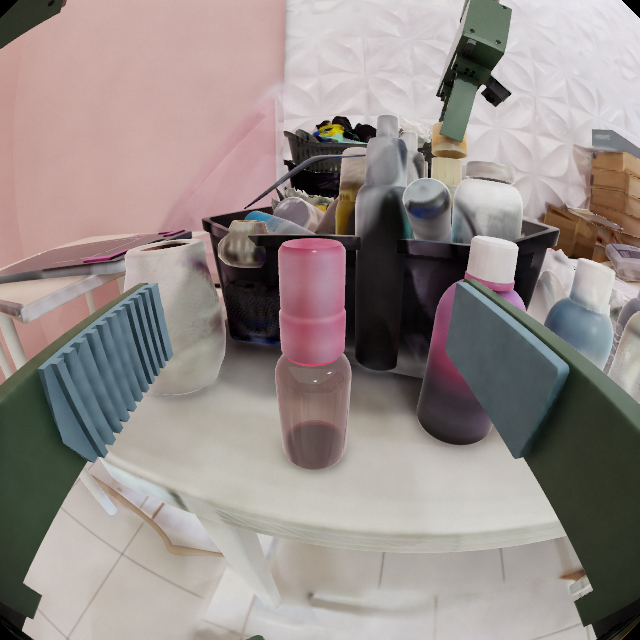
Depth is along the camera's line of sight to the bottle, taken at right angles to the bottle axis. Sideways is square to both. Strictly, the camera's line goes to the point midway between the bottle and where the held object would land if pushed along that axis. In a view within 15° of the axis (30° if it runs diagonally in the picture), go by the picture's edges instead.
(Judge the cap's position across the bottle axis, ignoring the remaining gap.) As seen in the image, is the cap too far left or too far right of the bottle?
Too far right

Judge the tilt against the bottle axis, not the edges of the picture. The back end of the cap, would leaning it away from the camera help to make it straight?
No
